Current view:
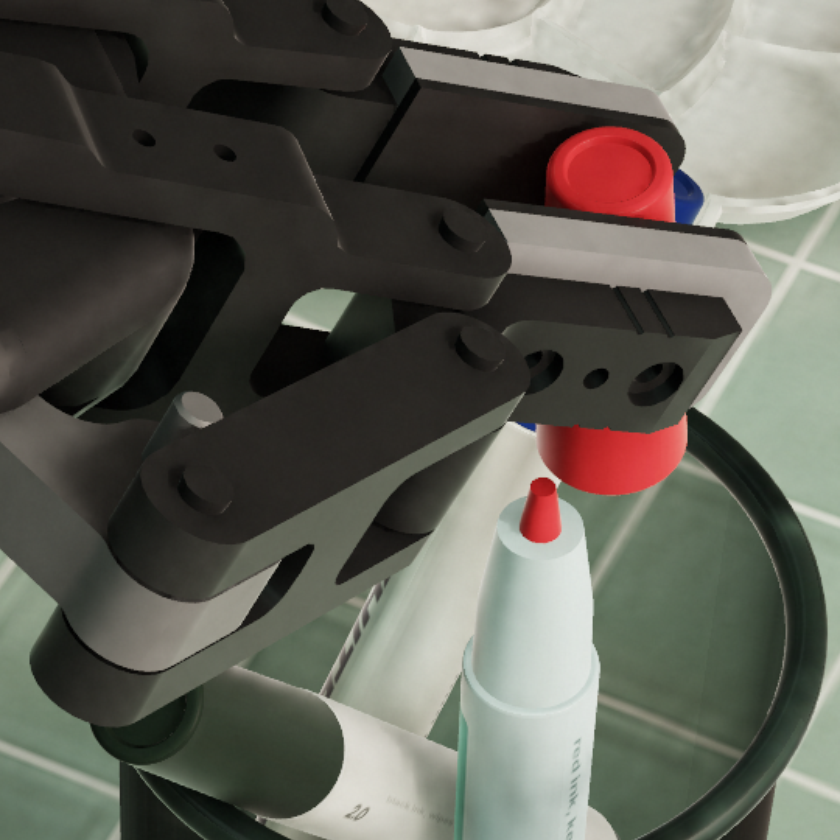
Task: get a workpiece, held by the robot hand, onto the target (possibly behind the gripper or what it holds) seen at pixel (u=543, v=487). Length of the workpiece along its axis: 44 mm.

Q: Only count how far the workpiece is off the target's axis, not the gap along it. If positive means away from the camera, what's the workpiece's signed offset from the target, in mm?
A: +3.7 mm
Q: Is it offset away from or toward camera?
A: Away
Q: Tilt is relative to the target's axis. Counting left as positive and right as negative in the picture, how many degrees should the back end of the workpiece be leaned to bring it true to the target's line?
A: -3°
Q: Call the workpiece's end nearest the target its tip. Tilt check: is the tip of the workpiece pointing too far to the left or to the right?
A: right
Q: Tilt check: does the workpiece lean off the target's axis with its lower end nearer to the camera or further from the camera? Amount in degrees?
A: Further, 2°
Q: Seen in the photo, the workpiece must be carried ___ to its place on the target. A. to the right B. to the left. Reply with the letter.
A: B
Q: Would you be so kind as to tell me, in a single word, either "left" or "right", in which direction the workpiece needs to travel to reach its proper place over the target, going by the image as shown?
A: left
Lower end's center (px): [611, 438]
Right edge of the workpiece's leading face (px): [687, 440]
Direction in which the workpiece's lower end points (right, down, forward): [0.04, 0.64, 0.77]
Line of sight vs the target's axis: 42°
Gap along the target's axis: 5.1 mm
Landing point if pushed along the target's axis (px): [608, 467]
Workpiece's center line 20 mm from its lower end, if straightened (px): [621, 316]
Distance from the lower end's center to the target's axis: 8.2 mm
